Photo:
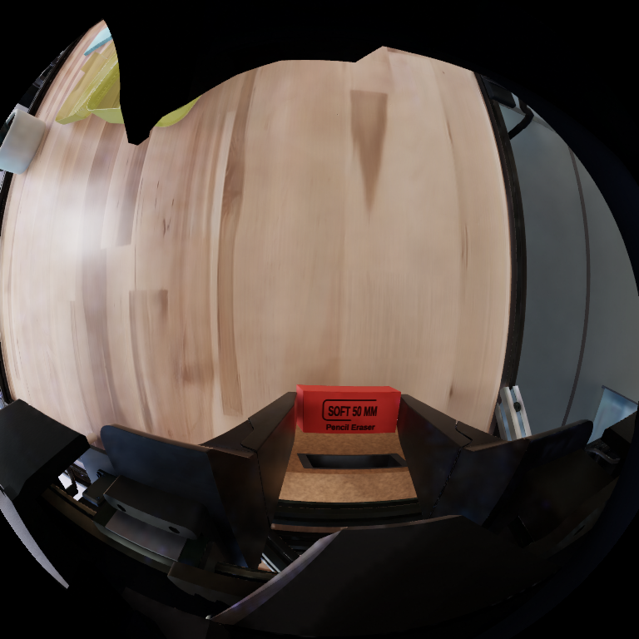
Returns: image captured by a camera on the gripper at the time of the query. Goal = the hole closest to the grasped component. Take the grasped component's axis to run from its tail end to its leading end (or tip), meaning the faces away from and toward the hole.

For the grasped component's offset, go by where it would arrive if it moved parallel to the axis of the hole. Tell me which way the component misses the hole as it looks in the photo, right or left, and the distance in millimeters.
Left, 5.2 millimeters
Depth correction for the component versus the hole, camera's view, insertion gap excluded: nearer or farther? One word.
farther
